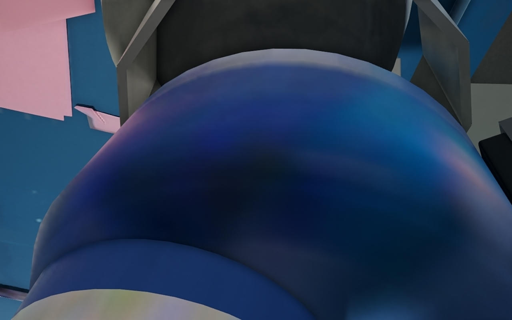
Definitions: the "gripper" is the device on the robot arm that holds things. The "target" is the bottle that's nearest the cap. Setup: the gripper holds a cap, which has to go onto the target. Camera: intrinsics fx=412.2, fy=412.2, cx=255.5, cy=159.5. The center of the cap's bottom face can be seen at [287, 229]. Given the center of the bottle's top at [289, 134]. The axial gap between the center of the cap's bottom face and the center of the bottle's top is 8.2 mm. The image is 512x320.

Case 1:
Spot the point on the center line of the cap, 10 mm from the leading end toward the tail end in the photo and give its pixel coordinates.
[281, 278]

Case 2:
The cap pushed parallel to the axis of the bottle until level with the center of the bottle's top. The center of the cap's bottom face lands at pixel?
[286, 193]

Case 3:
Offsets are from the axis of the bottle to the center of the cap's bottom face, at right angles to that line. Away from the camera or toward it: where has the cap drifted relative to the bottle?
Away from it

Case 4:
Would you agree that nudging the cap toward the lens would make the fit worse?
No

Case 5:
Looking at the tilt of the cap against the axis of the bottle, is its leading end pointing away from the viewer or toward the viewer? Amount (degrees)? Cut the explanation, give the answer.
away, 8.8°

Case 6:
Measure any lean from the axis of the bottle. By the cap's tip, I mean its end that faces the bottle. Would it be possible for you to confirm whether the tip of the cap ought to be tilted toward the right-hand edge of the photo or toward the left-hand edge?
It ought to be tilted toward the left-hand edge.
